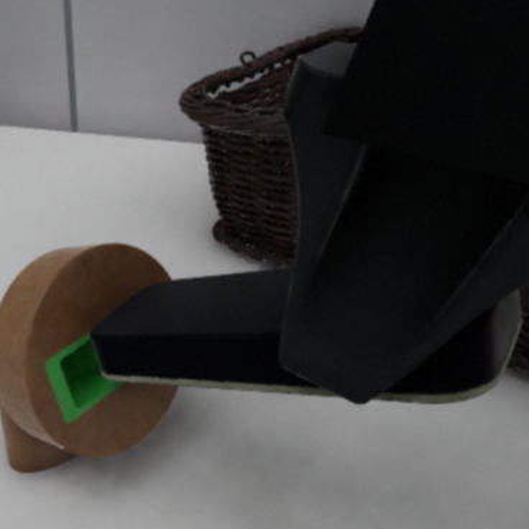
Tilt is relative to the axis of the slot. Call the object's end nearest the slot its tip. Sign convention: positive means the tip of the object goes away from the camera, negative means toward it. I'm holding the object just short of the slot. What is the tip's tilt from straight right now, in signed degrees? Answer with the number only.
-7
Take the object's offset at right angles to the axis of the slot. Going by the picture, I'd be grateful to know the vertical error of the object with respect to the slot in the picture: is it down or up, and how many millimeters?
Up, 10.3 mm
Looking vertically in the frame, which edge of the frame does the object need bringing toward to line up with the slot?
The bottom edge
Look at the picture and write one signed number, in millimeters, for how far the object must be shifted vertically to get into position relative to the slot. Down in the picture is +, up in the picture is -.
+10.3 mm
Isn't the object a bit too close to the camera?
Yes
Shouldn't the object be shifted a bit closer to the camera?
No
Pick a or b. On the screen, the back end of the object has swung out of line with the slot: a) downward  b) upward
b
